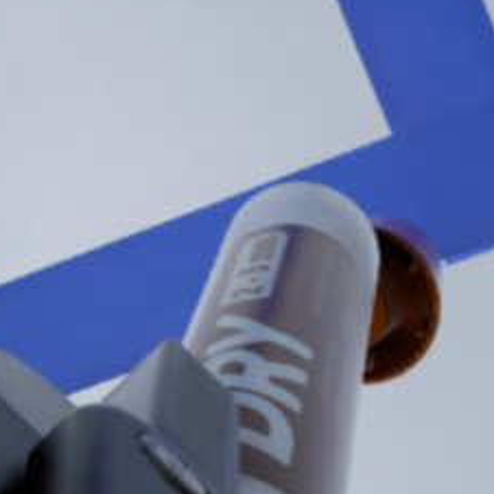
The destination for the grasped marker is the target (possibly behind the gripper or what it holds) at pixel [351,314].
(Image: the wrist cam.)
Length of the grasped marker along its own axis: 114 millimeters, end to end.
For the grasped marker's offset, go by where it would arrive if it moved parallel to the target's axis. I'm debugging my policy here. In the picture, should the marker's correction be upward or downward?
Downward
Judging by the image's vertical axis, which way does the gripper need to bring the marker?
Down
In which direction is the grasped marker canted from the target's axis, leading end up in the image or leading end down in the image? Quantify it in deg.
7 degrees up
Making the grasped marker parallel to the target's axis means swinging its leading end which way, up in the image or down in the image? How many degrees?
7 degrees down
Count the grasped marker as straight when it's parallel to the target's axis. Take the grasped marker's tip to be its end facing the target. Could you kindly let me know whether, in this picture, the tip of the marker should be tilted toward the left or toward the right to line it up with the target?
The tip should be tilted toward the right.
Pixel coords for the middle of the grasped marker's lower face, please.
(301, 256)
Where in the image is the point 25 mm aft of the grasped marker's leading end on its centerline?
(282, 327)
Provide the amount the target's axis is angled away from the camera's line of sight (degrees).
14
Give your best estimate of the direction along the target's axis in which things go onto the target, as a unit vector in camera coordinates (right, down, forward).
[0.21, -0.09, 0.97]
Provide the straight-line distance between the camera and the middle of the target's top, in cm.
22.1 cm
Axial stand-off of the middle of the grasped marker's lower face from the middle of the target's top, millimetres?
Can't tell exactly from nearly end-on: probably 0 to 10 mm. A look from the side would settle it.
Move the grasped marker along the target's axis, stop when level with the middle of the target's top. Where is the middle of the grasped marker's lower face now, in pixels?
(305, 252)
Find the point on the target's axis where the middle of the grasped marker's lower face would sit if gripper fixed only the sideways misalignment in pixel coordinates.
(348, 318)
